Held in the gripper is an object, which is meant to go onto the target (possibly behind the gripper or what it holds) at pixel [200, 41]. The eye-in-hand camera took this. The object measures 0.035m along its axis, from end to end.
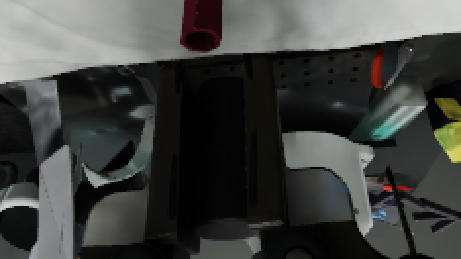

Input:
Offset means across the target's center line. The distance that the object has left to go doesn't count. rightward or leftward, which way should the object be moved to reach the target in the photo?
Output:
leftward
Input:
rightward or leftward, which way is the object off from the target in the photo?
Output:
rightward
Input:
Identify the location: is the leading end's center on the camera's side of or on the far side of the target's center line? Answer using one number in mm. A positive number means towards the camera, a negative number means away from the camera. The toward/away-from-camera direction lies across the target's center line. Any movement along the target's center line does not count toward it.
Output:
-3.2
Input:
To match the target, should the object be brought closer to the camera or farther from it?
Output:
Closer
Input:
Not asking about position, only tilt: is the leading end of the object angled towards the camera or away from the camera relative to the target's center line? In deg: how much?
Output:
Away, 4°
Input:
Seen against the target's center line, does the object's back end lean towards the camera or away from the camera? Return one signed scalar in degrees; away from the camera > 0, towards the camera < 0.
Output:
-4
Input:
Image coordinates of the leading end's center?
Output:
(227, 92)
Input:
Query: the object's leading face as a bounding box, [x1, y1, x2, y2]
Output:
[197, 75, 256, 107]
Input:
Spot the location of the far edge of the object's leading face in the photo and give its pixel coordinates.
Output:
(226, 107)
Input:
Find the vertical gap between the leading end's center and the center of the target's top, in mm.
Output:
15.3 mm
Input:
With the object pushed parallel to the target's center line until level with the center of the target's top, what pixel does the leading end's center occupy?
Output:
(226, 46)
